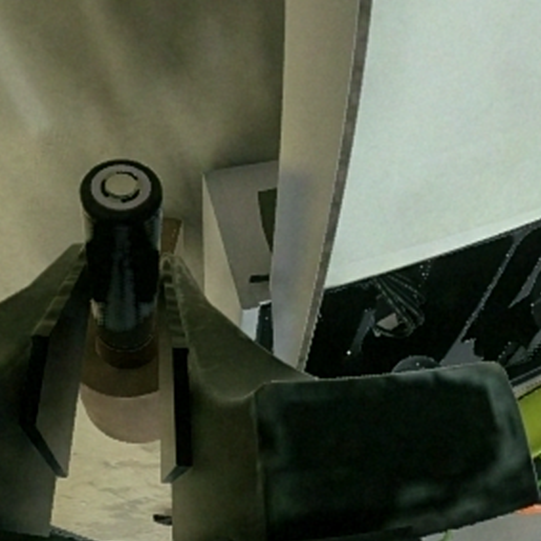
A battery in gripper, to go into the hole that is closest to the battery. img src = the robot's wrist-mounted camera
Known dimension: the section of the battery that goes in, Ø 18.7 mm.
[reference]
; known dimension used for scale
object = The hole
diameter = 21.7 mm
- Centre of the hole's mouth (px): (128, 340)
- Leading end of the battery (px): (125, 327)
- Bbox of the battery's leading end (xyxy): [95, 302, 154, 353]
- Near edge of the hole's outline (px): (134, 368)
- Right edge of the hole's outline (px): (161, 334)
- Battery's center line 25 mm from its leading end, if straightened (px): (115, 278)
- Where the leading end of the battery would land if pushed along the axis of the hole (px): (127, 341)
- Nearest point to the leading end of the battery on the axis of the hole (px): (125, 326)

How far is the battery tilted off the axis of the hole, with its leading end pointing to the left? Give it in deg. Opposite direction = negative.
4

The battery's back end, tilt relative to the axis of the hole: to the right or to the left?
Right

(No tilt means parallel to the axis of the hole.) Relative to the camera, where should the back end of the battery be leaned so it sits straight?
Away from the camera

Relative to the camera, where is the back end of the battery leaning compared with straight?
Toward the camera

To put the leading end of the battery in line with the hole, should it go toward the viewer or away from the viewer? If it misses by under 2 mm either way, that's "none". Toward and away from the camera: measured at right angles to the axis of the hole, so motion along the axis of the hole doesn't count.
none
